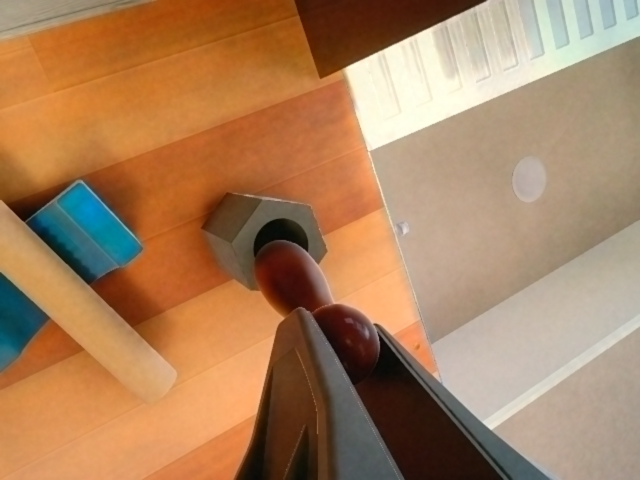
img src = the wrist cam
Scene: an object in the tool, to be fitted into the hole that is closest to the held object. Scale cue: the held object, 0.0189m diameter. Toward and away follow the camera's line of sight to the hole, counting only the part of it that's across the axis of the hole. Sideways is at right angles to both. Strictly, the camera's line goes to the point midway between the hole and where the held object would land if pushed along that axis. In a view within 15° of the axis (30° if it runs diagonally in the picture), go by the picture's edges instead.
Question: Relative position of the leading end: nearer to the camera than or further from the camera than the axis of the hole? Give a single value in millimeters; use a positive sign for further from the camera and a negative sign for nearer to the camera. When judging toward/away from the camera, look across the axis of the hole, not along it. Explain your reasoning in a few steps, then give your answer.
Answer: Leading end at (278, 264), hole at (281, 247)
Gap along the axis ≈ 3.8 mm
Pushed straight in, it lands at (274, 262)
Its miss has a component of 0.1 px nearer to the camera
Scale that way ≈ 2.75 px/mm
Offset = 0.1 / 2.75 = 0.0 mm
So: 0.0

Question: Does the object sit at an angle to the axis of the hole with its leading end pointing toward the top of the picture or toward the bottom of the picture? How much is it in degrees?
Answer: 9° up

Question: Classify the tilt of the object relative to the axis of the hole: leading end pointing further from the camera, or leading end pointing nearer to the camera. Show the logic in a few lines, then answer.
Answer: Leading end at (278, 264)
50 mm back along its center line: (321, 321)
If it were straight, that would be at (347, 297)
The difference has a component of 12.9 px nearer to the camera
At about 3.52 px/mm, that's 12.9 / 3.52 = 3.7 mm
Its back end leans asin(3.7 / 50) = 4° that way, so its leading end points further from the camera
So: further

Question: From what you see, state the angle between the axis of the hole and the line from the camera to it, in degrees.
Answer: 22

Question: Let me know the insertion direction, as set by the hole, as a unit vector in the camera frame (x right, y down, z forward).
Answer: [-0.41, -0.13, 0.90]

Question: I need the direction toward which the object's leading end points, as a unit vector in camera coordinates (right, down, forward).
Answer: [-0.28, -0.24, 0.93]
